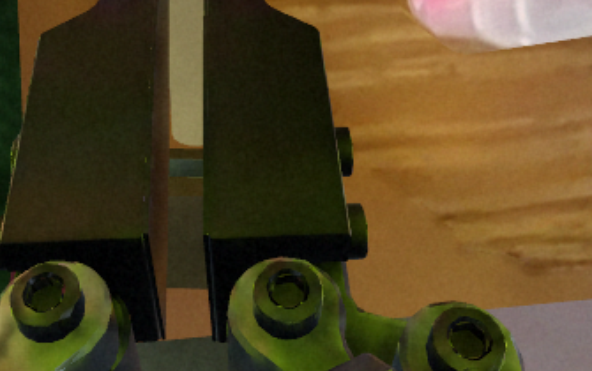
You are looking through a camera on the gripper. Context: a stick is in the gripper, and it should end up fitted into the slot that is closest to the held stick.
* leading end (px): [198, 143]
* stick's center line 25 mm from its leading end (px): [192, 36]
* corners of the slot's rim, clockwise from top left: [145, 158], [208, 160], [206, 176], [143, 175]
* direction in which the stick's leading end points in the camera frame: [0.00, 0.78, 0.63]
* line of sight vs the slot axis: 37°
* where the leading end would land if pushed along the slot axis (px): [199, 153]
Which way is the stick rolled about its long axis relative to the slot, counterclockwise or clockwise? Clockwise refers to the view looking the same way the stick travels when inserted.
counterclockwise
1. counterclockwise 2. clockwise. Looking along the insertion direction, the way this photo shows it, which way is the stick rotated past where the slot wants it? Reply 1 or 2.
1
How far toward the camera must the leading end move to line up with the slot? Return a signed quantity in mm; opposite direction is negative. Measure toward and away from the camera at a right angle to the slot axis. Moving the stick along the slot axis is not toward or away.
2.8
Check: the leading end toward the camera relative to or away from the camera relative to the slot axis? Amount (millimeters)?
away, 2.8 mm
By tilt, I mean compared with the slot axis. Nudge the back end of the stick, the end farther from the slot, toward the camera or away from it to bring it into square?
Toward the camera
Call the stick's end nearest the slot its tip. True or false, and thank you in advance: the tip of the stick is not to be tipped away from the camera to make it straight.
False
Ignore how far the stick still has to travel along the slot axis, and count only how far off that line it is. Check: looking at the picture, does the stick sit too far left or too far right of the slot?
Too far right
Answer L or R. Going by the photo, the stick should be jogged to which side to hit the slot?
L
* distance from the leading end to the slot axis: 5.3 mm
